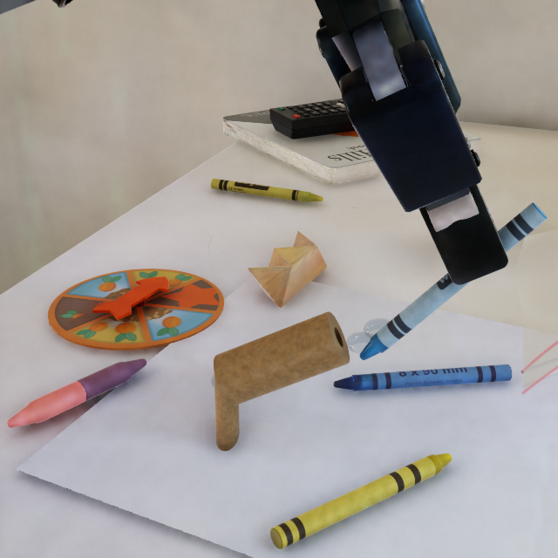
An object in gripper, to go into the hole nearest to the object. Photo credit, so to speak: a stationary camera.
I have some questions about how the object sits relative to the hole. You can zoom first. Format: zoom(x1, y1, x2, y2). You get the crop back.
zoom(320, 300, 450, 430)
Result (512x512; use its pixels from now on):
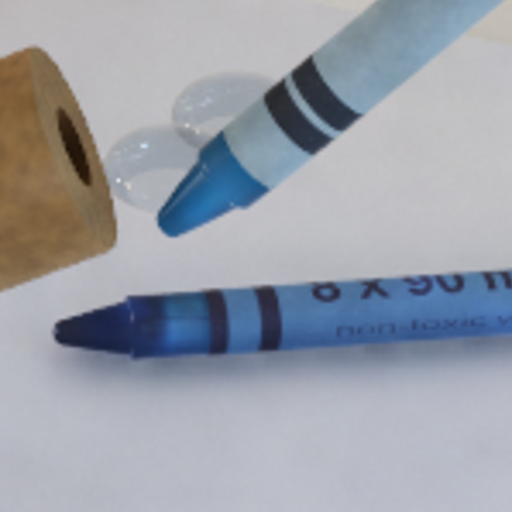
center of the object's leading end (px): (161, 230)
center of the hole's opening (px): (73, 147)
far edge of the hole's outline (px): (82, 144)
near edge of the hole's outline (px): (65, 149)
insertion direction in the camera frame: [-0.90, 0.36, 0.24]
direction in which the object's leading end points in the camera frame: [-0.69, 0.63, 0.36]
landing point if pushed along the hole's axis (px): (118, 246)
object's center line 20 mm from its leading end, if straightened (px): (343, 162)

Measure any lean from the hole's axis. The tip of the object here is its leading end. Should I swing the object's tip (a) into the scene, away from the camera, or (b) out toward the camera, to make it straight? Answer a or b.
b

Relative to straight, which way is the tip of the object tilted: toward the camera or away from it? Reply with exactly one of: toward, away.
away

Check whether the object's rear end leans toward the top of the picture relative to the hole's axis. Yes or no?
yes

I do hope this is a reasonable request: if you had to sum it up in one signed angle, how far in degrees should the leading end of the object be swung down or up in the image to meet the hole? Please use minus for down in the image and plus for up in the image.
+18.0°

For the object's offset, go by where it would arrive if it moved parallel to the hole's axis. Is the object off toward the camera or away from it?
away

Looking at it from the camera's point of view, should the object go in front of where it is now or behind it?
front

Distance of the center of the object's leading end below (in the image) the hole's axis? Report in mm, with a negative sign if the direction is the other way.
+11.1

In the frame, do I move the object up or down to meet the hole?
up
